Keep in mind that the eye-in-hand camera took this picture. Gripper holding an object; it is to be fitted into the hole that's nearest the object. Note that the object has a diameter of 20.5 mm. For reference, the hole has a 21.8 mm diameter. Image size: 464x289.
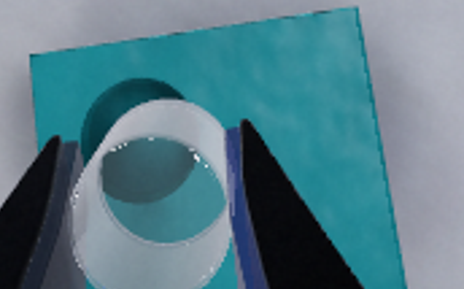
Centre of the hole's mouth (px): x=140, y=140
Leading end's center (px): x=166, y=172
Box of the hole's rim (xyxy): [80, 78, 199, 203]
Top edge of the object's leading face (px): x=167, y=98
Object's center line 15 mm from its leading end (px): x=157, y=198
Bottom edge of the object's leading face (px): x=166, y=247
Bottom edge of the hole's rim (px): x=138, y=204
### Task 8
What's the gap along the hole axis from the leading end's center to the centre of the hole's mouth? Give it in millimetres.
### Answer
Hard to tell when looking along the axis: roughly 27 to 44 mm. A side view would settle it.
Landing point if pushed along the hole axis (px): x=177, y=142
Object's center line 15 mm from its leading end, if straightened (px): x=159, y=192
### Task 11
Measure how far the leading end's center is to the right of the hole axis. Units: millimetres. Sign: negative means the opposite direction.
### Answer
6.8
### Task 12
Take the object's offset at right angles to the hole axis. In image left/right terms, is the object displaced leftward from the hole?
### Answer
No
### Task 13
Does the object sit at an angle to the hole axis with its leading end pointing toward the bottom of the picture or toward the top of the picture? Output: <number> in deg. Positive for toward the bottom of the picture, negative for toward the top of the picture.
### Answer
-3
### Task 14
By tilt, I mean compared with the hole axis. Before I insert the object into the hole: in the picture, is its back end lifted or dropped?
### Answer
Dropped
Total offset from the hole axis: 6.8 mm
